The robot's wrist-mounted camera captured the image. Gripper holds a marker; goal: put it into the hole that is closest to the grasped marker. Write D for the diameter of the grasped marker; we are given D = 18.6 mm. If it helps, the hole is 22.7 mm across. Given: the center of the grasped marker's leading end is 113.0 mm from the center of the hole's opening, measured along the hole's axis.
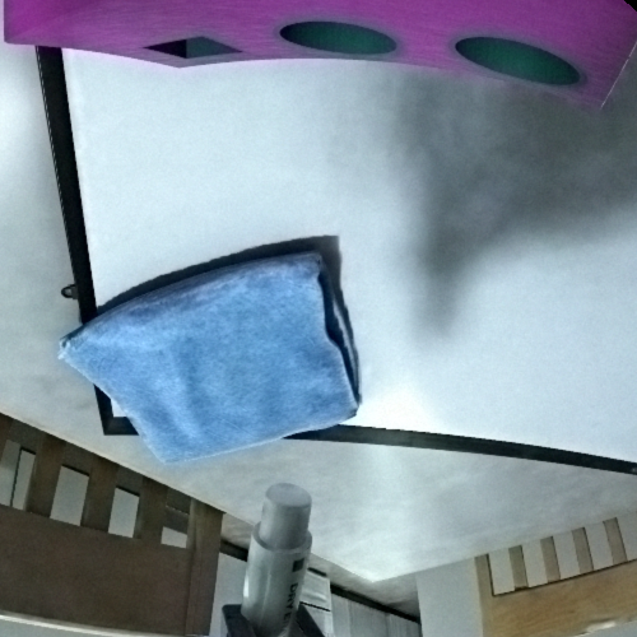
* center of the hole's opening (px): [338, 38]
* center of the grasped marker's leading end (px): [289, 493]
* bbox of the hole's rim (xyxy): [279, 21, 397, 54]
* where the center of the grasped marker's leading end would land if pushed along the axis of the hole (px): [337, 38]
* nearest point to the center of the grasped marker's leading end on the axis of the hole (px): [290, 493]
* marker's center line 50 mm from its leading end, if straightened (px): [266, 608]
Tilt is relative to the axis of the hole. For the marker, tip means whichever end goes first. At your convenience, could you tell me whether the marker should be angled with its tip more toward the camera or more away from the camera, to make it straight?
Toward
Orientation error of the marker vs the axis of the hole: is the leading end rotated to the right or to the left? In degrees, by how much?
left, 1 degree
